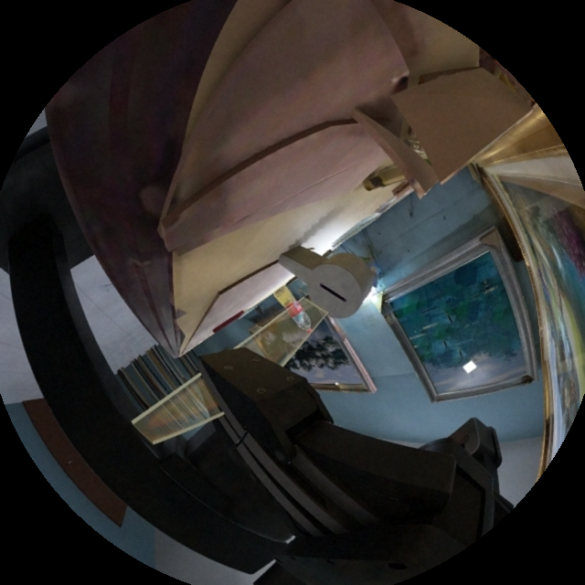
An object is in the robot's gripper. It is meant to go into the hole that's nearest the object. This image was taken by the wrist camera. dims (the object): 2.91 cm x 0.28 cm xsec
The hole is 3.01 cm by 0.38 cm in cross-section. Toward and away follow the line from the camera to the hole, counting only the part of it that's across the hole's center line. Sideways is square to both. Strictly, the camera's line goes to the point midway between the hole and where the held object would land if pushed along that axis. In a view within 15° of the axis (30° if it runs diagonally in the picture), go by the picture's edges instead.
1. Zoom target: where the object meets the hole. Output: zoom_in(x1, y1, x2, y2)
zoom_in(210, 270, 350, 410)
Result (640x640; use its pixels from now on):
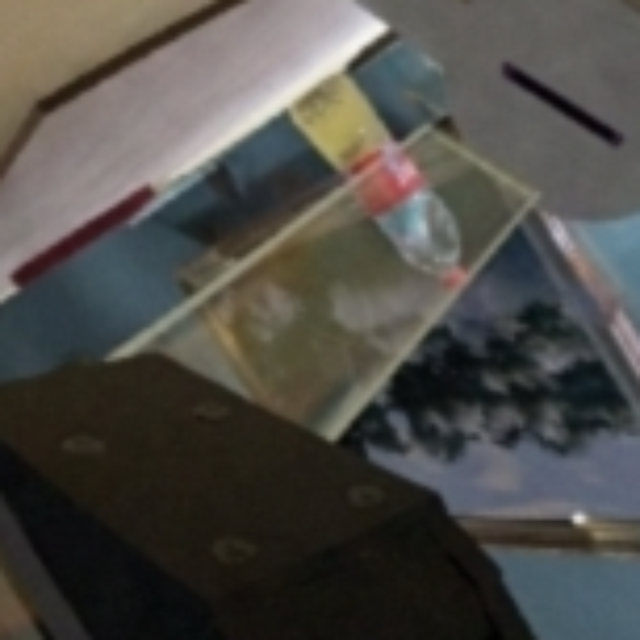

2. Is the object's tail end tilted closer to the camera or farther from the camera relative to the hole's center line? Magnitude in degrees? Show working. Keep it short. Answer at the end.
If it were straight, the object would be seen about 42° from end-on
It's seen about 22° from end-on
Its tail end leans 42 - 22 = 20° closer to the camera, so its leading end points farther from the camera
Answer: 20° closer

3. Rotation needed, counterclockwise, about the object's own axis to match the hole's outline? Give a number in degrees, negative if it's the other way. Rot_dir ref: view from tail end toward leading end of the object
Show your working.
Across its leading end, its midline runs from [430, 126] to [540, 194]
Matched to the hole, that would run from [429, 128] to [541, 193]
So it's rolled about 2° clockwise
Answer: 2
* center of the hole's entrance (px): [561, 104]
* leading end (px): [484, 160]
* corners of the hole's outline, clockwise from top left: [513, 66], [615, 131], [609, 142], [508, 78]
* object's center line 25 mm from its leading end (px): [450, 194]
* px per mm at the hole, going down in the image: 4.1
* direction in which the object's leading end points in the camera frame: [0.37, -0.21, 0.91]
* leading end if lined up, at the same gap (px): [494, 168]
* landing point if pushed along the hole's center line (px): [552, 97]
